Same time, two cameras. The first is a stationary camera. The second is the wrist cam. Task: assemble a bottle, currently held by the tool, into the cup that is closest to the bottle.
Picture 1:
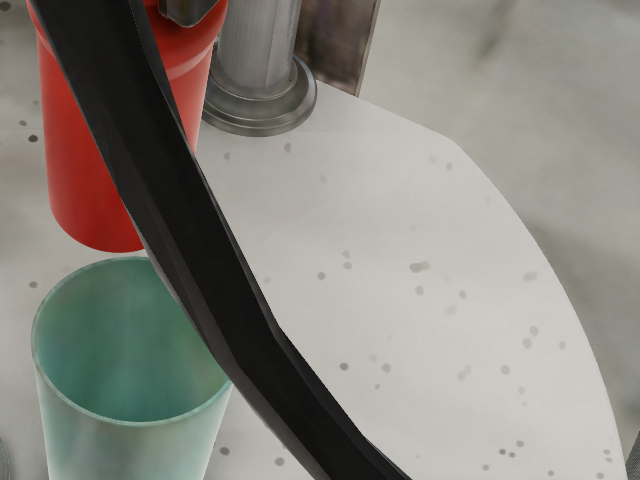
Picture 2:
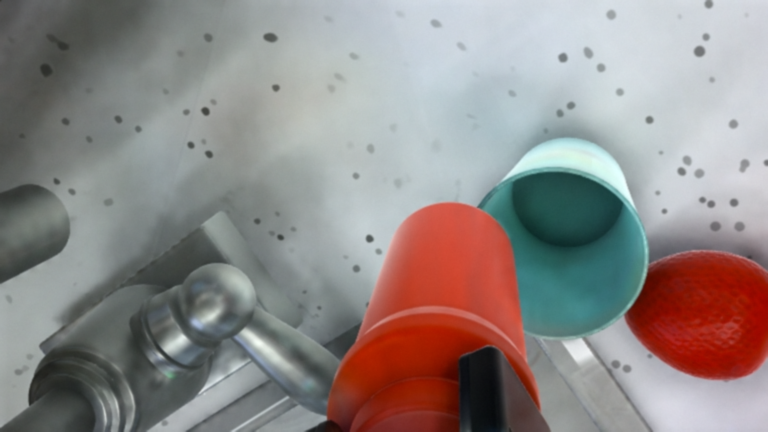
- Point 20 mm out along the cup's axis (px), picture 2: (548, 281)
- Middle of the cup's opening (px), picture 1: (138, 336)
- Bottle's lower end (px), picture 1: (118, 197)
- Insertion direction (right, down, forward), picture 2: [0.24, -0.27, 0.93]
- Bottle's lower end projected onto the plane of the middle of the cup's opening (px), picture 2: (463, 235)

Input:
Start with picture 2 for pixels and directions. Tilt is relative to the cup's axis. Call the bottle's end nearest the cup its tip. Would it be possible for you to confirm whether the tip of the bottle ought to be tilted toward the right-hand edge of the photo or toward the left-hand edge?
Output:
It ought to be tilted toward the right-hand edge.

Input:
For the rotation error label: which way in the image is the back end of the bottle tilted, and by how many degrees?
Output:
Right, 8°
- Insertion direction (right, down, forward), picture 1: [-0.15, 0.65, 0.75]
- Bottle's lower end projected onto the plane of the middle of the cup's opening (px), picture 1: (114, 255)

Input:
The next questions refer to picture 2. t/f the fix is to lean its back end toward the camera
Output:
true

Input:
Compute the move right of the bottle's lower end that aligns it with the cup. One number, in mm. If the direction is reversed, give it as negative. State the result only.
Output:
24

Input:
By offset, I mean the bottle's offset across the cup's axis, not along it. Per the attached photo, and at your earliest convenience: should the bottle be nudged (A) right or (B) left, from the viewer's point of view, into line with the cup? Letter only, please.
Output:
A
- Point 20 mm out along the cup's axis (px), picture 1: (143, 281)
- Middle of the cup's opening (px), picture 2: (554, 256)
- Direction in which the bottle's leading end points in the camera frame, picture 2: [0.11, -0.34, 0.93]
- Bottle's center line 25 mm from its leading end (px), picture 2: (446, 302)
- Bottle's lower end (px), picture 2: (450, 259)
